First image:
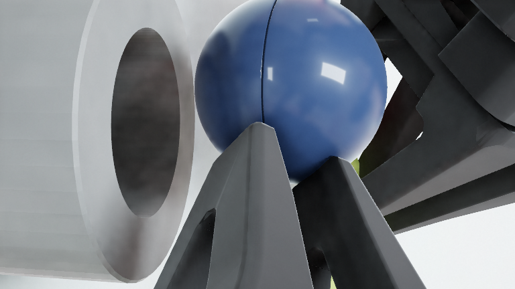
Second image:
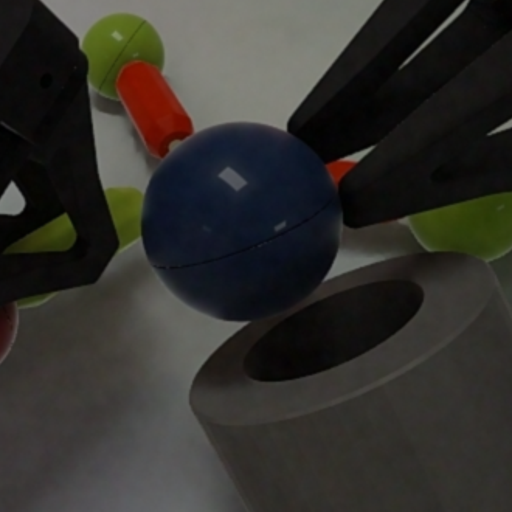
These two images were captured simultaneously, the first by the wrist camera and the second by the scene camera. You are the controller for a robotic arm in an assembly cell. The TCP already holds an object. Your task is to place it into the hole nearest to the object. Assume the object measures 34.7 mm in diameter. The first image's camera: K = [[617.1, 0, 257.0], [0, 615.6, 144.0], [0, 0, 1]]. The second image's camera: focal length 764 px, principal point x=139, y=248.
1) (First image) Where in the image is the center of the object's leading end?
x=201, y=88
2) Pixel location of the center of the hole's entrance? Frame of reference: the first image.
x=150, y=123
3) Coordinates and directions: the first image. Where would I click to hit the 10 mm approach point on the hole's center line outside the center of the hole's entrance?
x=202, y=124
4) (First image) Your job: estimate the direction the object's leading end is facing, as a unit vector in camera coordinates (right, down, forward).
[-0.95, -0.03, 0.30]
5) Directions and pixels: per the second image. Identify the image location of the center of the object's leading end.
x=274, y=309
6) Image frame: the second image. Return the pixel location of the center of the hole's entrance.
x=329, y=328
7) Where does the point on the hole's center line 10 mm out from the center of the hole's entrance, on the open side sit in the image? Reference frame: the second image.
x=305, y=281
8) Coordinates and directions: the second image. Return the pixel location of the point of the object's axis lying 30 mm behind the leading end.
x=213, y=155
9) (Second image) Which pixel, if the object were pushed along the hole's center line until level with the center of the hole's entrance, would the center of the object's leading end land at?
x=295, y=350
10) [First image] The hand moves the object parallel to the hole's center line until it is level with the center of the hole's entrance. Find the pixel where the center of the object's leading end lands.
x=158, y=88
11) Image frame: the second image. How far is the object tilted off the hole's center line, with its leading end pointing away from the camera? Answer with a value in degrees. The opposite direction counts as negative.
4
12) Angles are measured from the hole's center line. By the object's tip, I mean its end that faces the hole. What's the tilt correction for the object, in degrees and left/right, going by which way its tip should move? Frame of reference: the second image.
5° right
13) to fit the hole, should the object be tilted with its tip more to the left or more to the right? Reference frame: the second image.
right
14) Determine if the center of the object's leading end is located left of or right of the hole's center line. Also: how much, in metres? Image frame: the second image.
left, 0.0073 m
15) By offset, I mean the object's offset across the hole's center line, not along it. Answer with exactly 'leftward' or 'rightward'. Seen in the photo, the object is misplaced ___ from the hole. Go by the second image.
leftward
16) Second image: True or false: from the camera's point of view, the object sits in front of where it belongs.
True
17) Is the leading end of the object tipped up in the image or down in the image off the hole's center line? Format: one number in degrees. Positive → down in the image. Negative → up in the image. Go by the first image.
0
